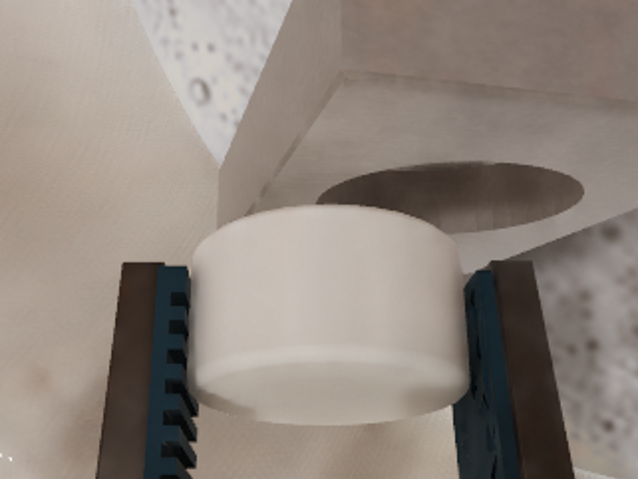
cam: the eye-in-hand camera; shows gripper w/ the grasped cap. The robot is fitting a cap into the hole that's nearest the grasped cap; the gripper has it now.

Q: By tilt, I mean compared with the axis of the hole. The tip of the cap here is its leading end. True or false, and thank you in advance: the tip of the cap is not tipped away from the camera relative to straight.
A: False
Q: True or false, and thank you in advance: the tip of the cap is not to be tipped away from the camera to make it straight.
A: True
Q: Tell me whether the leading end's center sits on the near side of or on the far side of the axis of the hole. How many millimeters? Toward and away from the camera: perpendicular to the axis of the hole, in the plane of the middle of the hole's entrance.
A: 5.8 mm to the near side
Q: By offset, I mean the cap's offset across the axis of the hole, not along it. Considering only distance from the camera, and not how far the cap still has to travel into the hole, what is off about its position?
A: It is too close to the camera
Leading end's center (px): [325, 264]
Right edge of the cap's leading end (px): [460, 258]
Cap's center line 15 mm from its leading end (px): [326, 358]
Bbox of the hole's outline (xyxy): [316, 161, 584, 234]
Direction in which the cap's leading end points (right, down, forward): [0.01, -0.90, 0.43]
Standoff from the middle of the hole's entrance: 10.7 mm
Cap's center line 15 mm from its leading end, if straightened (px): [325, 362]
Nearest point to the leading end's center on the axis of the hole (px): [447, 269]
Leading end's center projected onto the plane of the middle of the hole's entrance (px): [324, 198]
